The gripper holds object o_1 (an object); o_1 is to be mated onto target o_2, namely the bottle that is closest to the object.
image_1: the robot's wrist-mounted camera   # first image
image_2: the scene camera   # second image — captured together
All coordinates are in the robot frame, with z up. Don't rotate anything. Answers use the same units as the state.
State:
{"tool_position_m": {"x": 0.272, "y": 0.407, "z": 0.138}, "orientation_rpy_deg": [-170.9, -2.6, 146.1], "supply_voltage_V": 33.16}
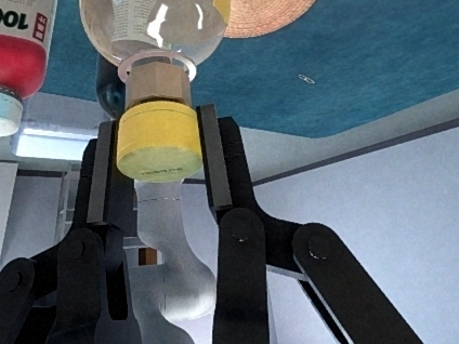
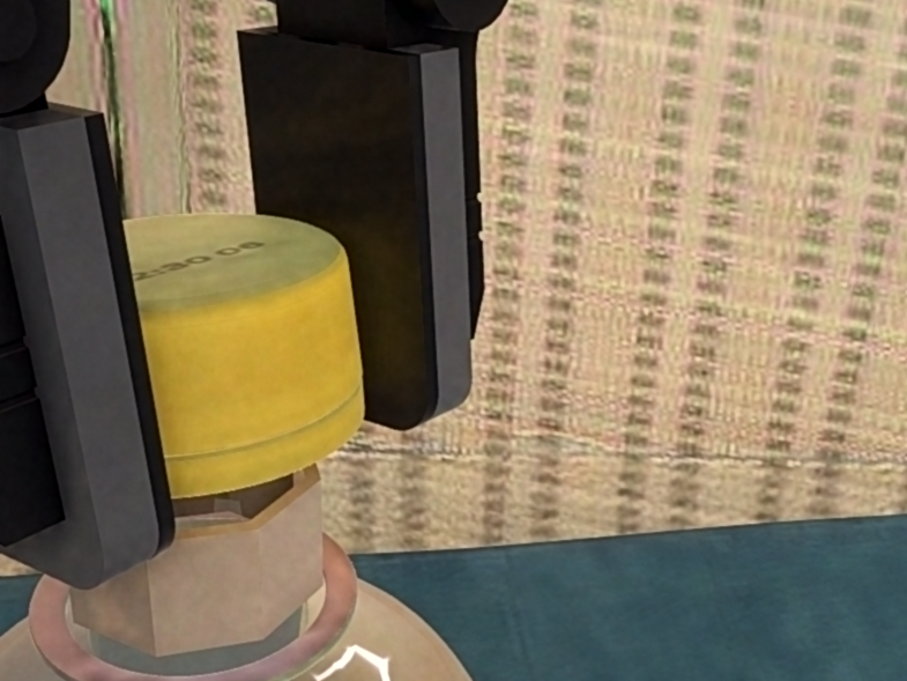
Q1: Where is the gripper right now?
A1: {"x": 0.272, "y": 0.407, "z": 0.138}

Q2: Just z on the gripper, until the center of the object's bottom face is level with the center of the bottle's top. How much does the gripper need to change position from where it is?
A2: {"x": 0.000, "y": 0.000, "z": -0.005}
